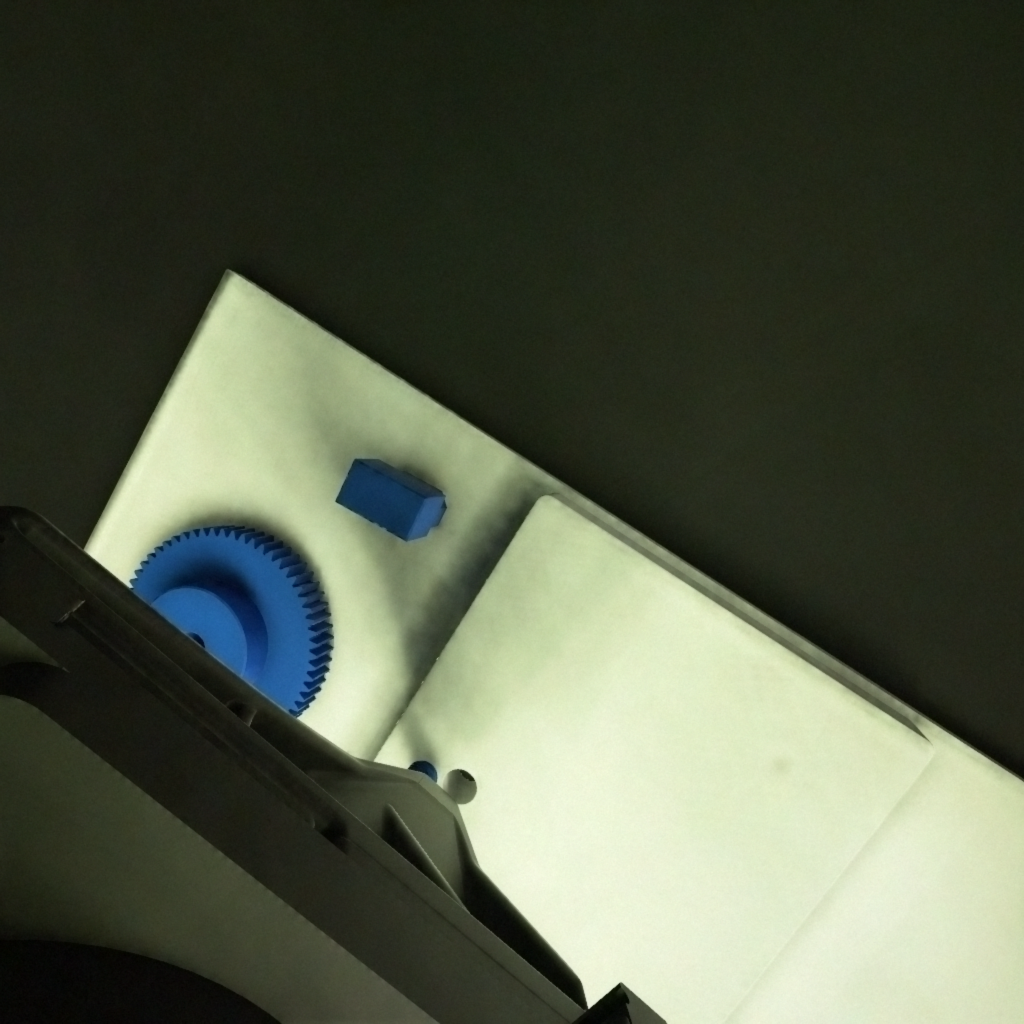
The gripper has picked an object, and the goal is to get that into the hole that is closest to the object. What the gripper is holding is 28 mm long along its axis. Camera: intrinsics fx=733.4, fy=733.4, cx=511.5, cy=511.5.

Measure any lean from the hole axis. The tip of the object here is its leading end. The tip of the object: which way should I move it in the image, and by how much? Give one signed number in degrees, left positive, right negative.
-5°
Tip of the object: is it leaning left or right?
Left.
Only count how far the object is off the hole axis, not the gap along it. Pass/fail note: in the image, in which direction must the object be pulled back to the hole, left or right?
Right
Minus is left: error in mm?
-9 mm
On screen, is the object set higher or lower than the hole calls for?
higher
